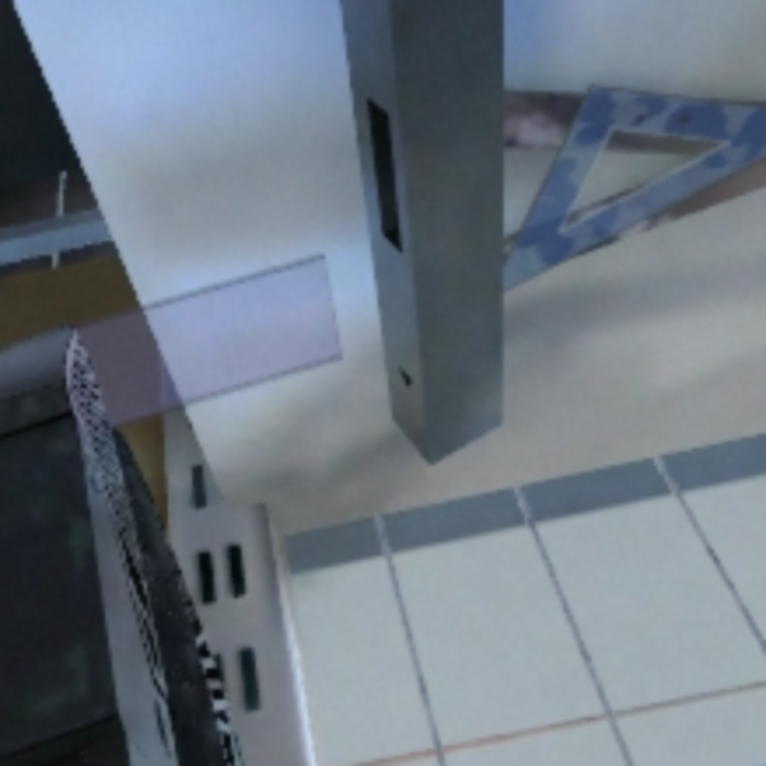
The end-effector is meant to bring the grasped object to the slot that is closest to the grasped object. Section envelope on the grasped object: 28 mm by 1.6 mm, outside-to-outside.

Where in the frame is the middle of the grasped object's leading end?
[333, 309]
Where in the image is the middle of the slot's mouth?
[385, 178]
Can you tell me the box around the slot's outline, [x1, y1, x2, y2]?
[366, 96, 402, 253]
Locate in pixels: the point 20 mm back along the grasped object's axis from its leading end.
[225, 340]
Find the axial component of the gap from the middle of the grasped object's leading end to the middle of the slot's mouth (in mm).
19 mm
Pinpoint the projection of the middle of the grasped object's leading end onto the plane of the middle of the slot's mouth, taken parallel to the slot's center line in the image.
[423, 262]
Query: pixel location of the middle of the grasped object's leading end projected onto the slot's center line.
[293, 222]
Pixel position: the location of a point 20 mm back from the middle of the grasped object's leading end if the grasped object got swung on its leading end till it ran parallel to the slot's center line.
[234, 360]
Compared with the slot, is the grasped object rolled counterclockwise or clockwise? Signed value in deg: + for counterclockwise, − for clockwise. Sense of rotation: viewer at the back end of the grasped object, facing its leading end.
-2
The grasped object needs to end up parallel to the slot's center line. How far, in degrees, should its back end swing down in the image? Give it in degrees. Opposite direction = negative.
+10
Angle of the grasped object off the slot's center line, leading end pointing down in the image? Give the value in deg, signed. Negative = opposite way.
+10
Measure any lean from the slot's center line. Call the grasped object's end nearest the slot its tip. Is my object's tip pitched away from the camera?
No.
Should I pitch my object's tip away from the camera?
Yes.
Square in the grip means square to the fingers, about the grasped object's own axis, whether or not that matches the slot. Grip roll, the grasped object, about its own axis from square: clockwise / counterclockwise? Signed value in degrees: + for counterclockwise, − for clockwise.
-2
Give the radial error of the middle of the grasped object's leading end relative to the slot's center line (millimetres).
17 mm
